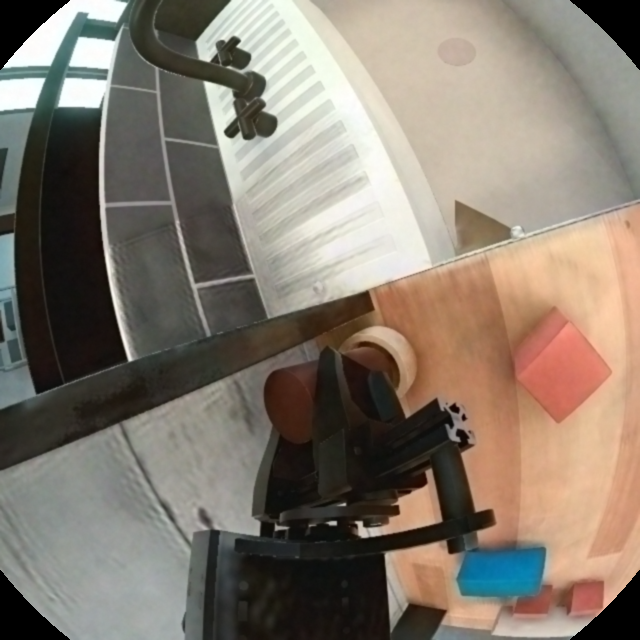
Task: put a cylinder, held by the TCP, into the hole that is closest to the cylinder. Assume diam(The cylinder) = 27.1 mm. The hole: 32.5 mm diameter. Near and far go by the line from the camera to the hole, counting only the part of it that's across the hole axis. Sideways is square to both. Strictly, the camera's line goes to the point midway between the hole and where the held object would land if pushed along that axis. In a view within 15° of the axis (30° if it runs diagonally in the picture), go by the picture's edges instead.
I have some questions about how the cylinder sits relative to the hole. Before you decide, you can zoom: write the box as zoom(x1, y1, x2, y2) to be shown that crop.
zoom(250, 310, 430, 490)
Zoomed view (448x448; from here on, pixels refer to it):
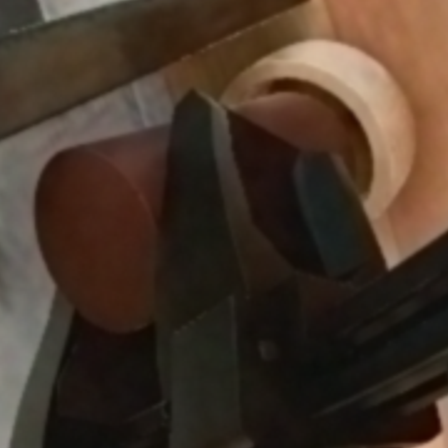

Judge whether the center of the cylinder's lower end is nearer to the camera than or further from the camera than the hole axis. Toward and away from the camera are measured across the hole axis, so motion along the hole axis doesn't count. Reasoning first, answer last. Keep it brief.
Leading end at (294, 162), hole at (295, 157)
Gap along the axis ≈ 5.9 mm
Pushed straight in, it lands at (308, 150)
Its miss has a component of 13.7 px nearer to the camera
Scale that way ≈ 4.14 px/mm
Offset = 13.7 / 4.14 = 3.3 mm
Answer: Nearer

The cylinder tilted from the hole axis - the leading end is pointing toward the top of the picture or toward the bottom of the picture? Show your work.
Leading end at (294, 162)
50 mm back along its center line: (95, 241)
If it were straight, that would be at (128, 297)
The difference has a component of 64.6 px toward the top of the picture
At about 7.24 px/mm, that's 64.6 / 7.24 = 8.9 mm
Its back end leans asin(8.9 / 50) = 10° that way, so its leading end points toward the bottom of the picture
Answer: Down
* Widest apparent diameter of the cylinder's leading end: 141 px
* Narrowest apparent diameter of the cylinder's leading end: 115 px
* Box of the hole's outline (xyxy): [226, 78, 372, 229]
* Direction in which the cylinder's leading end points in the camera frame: [0.67, -0.08, 0.73]
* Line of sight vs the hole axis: 36°
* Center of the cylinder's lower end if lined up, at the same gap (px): (282, 168)
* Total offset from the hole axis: 3.3 mm
